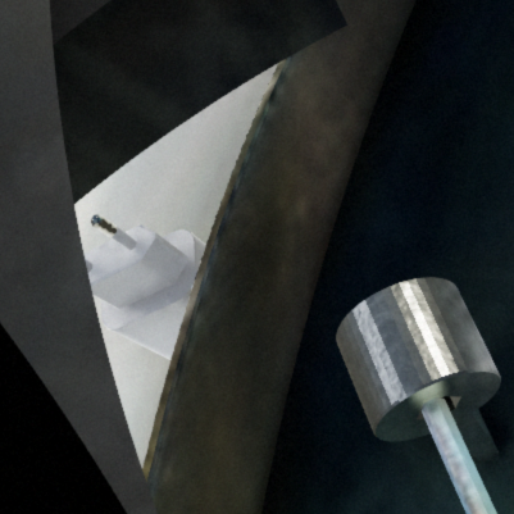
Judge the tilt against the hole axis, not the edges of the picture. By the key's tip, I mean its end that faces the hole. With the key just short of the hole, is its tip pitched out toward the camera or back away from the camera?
Back away from the camera
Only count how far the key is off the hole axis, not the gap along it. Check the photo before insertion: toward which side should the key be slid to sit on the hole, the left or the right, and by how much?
The right, 0.8 mm
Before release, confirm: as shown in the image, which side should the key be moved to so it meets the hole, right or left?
Right
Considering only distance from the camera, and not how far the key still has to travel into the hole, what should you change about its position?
Move it farther from the camera
